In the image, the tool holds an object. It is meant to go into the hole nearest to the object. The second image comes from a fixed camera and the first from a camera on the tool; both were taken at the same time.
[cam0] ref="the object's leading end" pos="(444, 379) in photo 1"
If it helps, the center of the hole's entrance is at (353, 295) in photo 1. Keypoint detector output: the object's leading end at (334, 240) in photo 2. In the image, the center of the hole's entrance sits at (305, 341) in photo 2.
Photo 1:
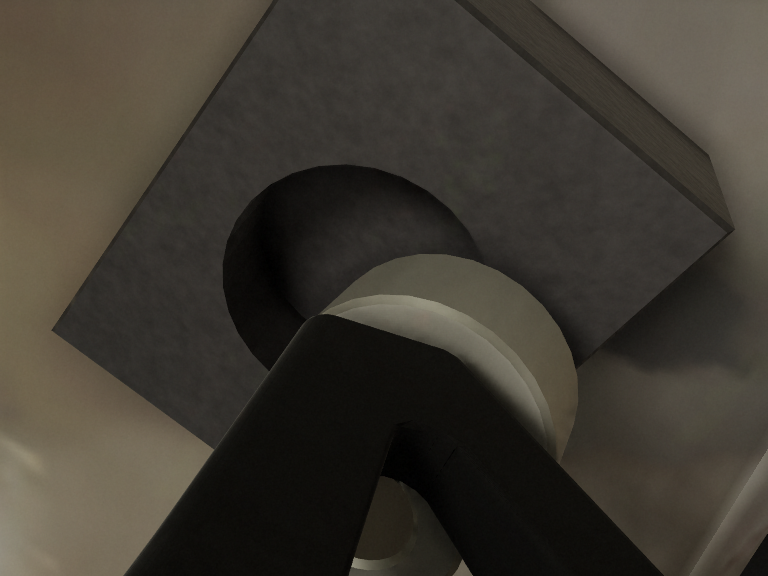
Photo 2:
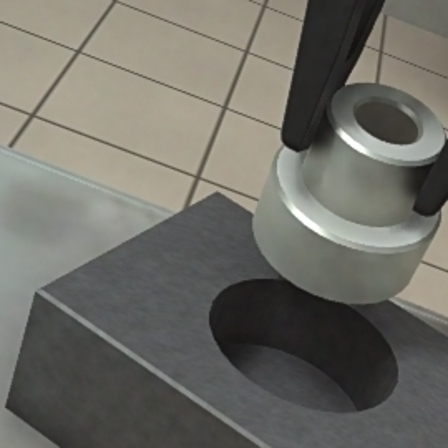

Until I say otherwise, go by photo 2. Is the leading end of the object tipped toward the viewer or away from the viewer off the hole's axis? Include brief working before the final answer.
Leading end at (334, 240)
20 mm back along its center line: (374, 150)
If it were straight, that would be at (380, 140)
The difference has a component of 9.4 px toward the viewer
At about 2.6 px/mm, that's 9.4 / 2.6 = 3.6 mm
Its tail end leans asin(3.6 / 20) = 10° that way, so its leading end points away from the viewer
Final answer: away
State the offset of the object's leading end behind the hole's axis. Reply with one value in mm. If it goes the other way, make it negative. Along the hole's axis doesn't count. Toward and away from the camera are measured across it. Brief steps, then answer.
Photo 2: leading end at (334, 240), hole at (305, 341)
Photo 1: leading end at (444, 379), hole at (353, 295)
Let g be the gap along the axis, d the offset away from photo 2's camera, and s the offset to the right in photo 2
s ≈ -2.6 mm
In photo 2 it looks 17.9 mm out along the axis: 0.83 g + 0.56 d = 17.9
In photo 1 it looks 13.1 mm across the axis (right is positive): 1.0 d + 0.03 s = 13.1
Solving: g = 12.7 mm, d = 13.2 mm
Final answer: 13.2
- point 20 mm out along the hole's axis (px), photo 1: (310, 382)
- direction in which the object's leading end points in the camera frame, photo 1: [0.36, -0.36, 0.86]
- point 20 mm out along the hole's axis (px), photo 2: (349, 247)
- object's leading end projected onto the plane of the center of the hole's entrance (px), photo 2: (308, 297)
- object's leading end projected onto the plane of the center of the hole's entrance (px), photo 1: (458, 324)
